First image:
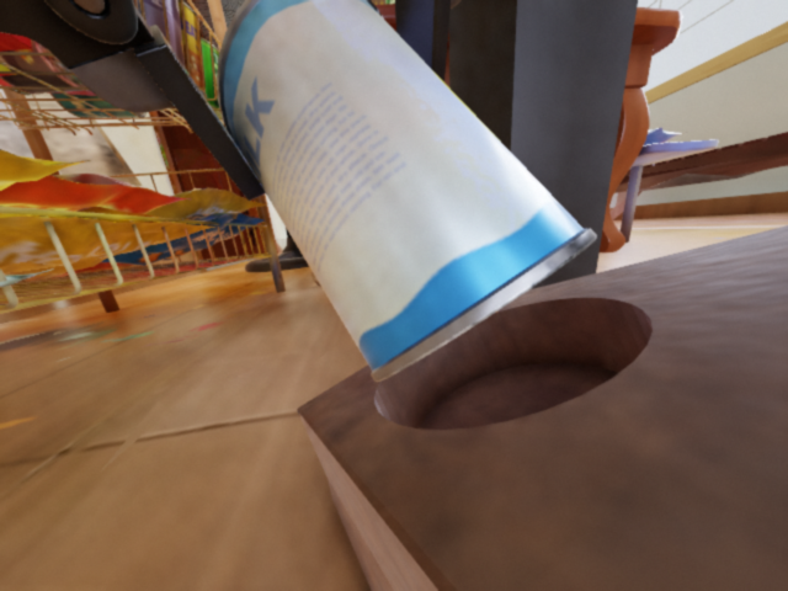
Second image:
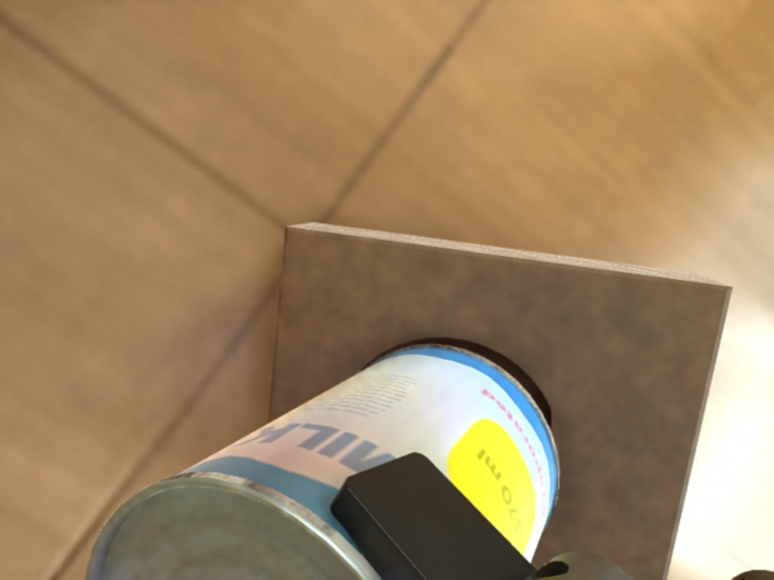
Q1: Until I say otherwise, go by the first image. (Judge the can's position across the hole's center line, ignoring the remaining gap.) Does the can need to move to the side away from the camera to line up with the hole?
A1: No

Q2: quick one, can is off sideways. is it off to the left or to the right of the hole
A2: to the right

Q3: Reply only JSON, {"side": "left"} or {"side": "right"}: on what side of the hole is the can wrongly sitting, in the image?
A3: {"side": "right"}

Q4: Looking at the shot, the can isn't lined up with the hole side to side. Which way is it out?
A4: Right

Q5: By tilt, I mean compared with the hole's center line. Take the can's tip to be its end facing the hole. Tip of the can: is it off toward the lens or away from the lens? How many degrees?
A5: Toward the lens, 9°

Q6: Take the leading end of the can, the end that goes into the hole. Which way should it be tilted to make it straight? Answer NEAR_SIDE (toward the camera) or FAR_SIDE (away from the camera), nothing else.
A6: FAR_SIDE

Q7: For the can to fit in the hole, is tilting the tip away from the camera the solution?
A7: Yes

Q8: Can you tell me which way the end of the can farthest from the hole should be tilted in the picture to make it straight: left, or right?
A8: Right
